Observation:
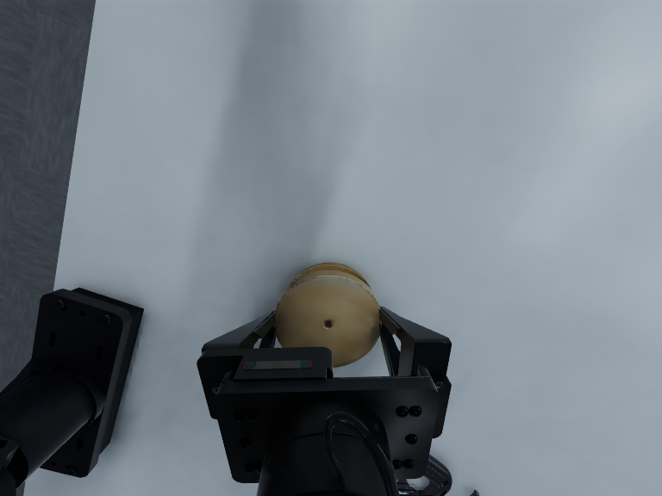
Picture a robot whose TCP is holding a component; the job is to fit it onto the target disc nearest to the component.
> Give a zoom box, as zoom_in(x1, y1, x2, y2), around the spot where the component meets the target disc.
zoom_in(220, 220, 390, 390)
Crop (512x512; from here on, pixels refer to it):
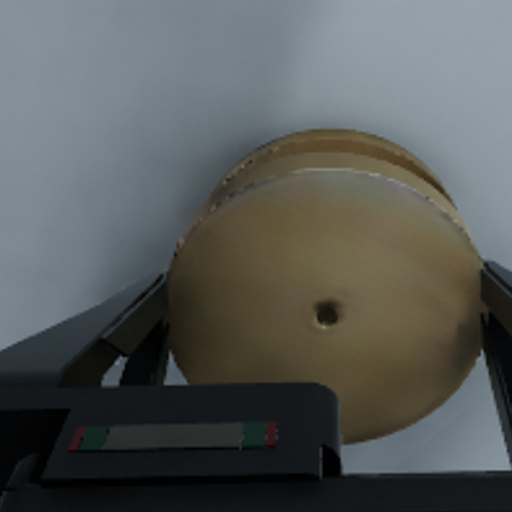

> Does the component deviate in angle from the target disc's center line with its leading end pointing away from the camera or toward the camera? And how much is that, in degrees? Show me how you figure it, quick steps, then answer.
If it were straight, the component would be seen about 29° from end-on
It's seen about 34° from end-on
Its back end leans 34 - 29 = 5° away from the camera, so its leading end points toward the camera
Answer: toward, 5°

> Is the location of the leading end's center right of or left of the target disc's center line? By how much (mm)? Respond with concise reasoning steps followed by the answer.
Leading end at [326, 294], target disc at [330, 273]
Gap along the axis ≈ 21.5 mm
Pushed straight on, it lands at [326, 260]
Its miss has a component of 4.0 px left
Scale that way ≈ 3.12 px/mm
Offset = 4.0 / 3.12 = 1.3 mm
Answer: left, 1.3 mm

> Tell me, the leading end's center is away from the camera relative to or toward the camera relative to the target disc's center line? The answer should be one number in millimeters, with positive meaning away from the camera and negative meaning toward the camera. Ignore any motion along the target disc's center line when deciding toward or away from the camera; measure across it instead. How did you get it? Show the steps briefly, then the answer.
Leading end at [326, 294], target disc at [330, 273]
Gap along the axis ≈ 21.5 mm
Pushed straight on, it lands at [326, 260]
Its miss has a component of 13.0 px toward the camera
Scale that way ≈ 2.86 px/mm
Offset = 13.0 / 2.86 = 4.5 mm
Answer: -4.5

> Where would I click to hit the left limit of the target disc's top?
[187, 277]

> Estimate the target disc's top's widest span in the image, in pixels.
284 px

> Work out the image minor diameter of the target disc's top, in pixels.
258 px

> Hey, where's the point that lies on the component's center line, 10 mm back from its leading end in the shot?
[327, 315]

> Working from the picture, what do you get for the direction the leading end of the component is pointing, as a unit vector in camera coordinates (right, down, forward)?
[-0.02, -0.32, 0.95]

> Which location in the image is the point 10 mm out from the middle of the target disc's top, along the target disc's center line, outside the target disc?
[331, 288]

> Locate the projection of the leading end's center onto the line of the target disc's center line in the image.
[331, 308]
